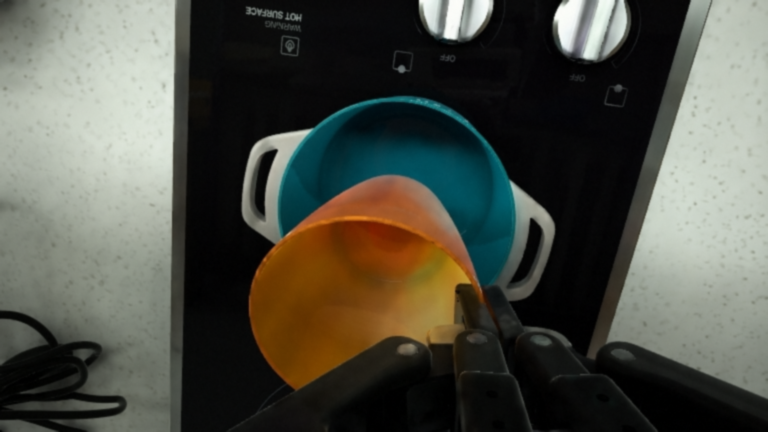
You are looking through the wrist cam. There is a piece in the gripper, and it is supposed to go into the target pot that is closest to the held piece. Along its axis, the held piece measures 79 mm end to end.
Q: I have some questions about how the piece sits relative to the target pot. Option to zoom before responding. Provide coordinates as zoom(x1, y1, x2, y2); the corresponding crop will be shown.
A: zoom(200, 0, 620, 420)
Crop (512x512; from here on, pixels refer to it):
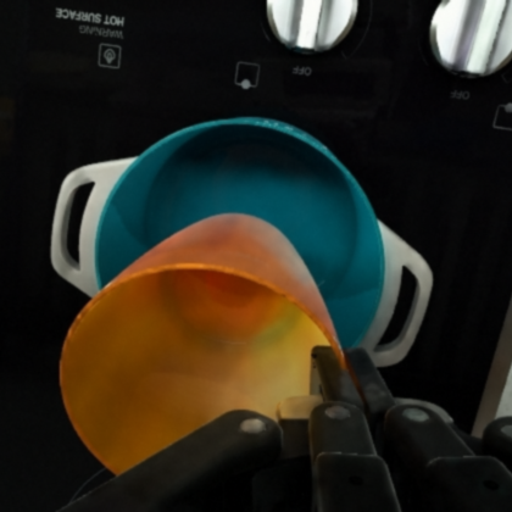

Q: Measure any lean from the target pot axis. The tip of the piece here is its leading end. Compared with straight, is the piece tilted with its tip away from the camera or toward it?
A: It's tilted with its tip toward the camera.

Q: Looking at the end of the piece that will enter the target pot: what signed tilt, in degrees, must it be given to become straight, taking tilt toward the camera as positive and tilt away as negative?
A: -8°

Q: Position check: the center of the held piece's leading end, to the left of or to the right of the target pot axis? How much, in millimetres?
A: 0.4 mm right

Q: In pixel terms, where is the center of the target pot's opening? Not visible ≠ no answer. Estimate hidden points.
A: (236, 269)

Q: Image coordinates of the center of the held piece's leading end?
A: (235, 273)

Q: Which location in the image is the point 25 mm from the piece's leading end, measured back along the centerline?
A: (227, 304)

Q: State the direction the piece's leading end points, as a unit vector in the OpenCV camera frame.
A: [0.14, -0.41, 0.90]

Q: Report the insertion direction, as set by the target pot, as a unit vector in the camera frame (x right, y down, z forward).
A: [0.11, -0.28, 0.95]

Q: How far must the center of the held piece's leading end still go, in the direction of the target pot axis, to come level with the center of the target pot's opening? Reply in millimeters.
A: 4.4 mm

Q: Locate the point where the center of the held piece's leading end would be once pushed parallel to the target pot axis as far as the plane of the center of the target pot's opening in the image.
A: (236, 270)

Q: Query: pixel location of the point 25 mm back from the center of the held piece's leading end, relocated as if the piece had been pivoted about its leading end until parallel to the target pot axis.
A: (229, 295)
